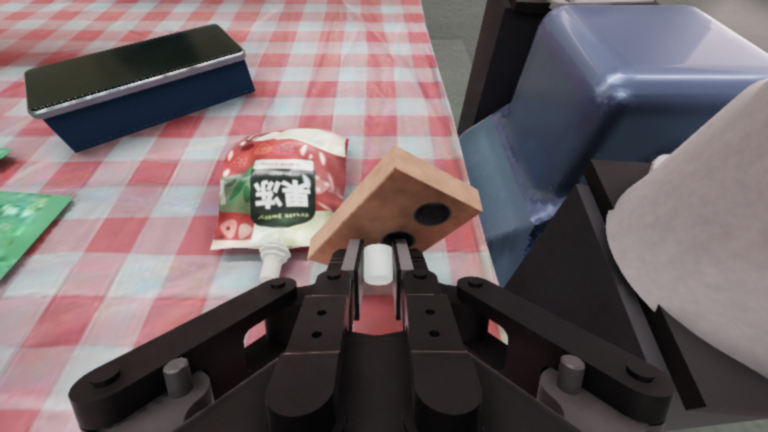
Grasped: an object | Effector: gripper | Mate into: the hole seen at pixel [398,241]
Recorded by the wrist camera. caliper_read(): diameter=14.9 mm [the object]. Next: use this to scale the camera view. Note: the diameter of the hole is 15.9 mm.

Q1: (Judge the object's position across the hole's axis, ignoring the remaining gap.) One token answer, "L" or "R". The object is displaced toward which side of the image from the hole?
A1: L
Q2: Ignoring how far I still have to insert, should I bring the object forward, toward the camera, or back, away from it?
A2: I should bring it back.
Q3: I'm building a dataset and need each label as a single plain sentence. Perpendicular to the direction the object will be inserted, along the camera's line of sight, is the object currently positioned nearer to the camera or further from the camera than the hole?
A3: It is positioned nearer to the camera.
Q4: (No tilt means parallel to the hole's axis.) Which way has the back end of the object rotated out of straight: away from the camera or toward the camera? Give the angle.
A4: Away from the camera, 8°
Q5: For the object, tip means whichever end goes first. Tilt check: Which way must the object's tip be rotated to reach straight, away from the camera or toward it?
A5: The tip must be rotated 8° away from the camera.
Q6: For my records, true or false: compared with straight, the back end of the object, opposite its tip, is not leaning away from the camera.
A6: False
